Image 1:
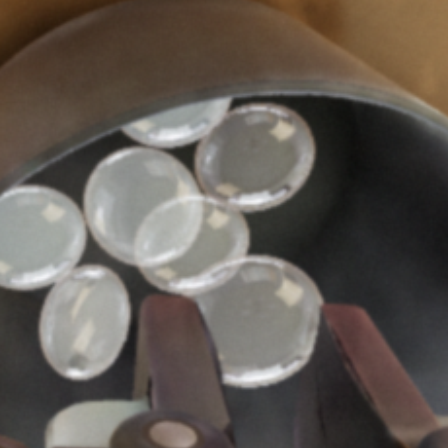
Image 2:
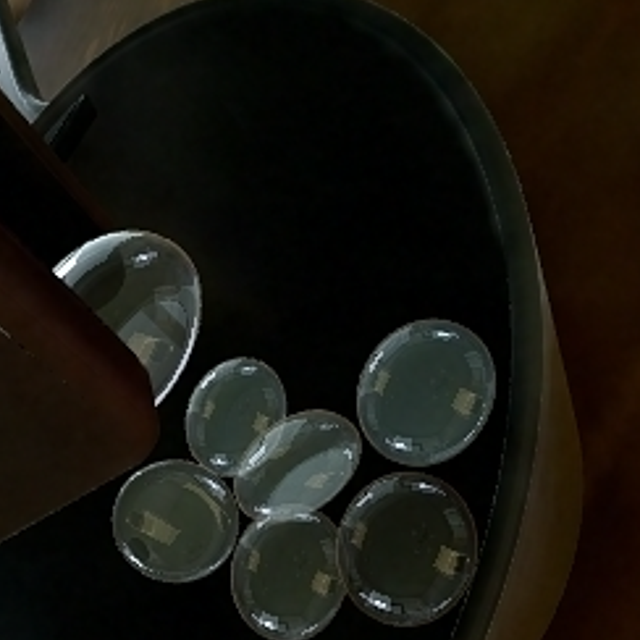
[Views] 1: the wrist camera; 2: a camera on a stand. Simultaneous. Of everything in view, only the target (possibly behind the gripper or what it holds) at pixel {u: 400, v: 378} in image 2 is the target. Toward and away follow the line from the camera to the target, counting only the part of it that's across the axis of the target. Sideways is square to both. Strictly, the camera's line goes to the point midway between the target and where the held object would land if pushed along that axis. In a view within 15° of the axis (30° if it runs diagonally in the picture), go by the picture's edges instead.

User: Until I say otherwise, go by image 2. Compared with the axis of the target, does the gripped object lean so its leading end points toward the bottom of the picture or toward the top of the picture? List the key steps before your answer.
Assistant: Leading end at (139, 358)
10 mm back along its center line: (36, 292)
If it were straight, that would be at (30, 314)
The difference has a component of 22.0 px toward the top of the picture
At about 13.14 px/mm, that's 22.0 / 13.14 = 1.7 mm
Its back end leans asin(1.7 / 10) = 10° that way, so its leading end points toward the bottom of the picture
Answer: Down
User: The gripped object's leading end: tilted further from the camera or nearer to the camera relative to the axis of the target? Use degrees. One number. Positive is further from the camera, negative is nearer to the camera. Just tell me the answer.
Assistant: -5
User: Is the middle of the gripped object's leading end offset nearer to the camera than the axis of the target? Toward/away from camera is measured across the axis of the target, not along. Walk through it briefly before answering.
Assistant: Image 2: leading end at (139, 358), target at (400, 378)
Image 1: leading end at (246, 306), target at (179, 110)
Let g be the gap along the axis, d the offset away from image 2's camera, and s the offset downward in image 2
s ≈ 9.6 mm
In image 2 it looks 20.5 mm out along the axis: 0.61 g + 0.79 d - 0.07 s = 20.5
In image 1 it looks -1.4 mm across the axis (right is positive): -1.0 d + 0.02 s = -1.4
Solving: g = 32.6 mm, d = 1.6 mm
Answer: No
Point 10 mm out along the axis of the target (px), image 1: (194, 149)
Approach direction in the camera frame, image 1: [-0.16, -0.60, 0.79]
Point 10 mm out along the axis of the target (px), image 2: (352, 351)
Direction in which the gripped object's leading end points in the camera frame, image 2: [0.57, 0.37, 0.73]
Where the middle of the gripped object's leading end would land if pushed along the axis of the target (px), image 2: (356, 445)
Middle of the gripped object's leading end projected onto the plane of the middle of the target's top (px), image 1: (189, 162)
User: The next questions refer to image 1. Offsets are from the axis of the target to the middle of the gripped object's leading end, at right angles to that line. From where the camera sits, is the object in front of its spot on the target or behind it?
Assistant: behind
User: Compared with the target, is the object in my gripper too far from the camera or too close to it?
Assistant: It's too far from the camera.
